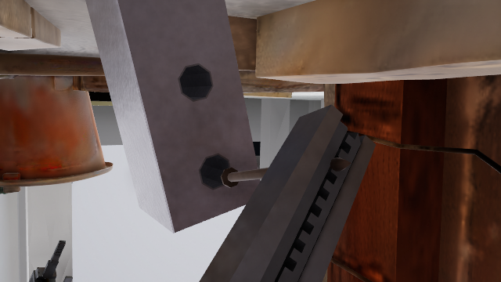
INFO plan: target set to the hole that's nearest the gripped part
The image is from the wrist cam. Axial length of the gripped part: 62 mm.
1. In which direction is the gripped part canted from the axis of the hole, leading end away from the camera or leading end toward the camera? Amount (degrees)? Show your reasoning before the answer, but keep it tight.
Leading end at [229, 177]
50 mm back along its center line: [317, 167]
If it were straight, that would be at [330, 211]
The difference has a component of 22.8 px toward the camera
At about 3.39 px/mm, that's 22.8 / 3.39 = 6.7 mm
Its back end leans asin(6.7 / 50) = 8° that way, so its leading end points away from the camera
So: 8° away
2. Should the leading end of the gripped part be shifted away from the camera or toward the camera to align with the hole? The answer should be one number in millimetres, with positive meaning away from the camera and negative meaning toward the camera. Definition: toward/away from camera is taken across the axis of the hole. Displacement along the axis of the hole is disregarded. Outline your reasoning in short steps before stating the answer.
Leading end at [229, 177], hole at [215, 171]
Gap along the axis ≈ 12.1 mm
Pushed straight in, it lands at [213, 172]
Its miss has a component of 1.3 px toward the camera
Scale that way ≈ 2.55 px/mm
Offset = 1.3 / 2.55 = 0.5 mm
So: +0.5
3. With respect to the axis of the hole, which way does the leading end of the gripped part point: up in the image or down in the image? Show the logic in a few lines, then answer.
Leading end at [229, 177]
50 mm back along its center line: [317, 167]
If it were straight, that would be at [330, 211]
The difference has a component of 37.7 px up in the image
At about 4.42 px/mm, that's 37.7 / 4.42 = 8.5 mm
Its back end leans asin(8.5 / 50) = 10° that way, so its leading end points down in the image
So: down
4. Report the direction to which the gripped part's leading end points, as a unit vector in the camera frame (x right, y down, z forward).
[-0.44, 0.12, 0.89]
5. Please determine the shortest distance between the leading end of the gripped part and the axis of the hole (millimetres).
0.6
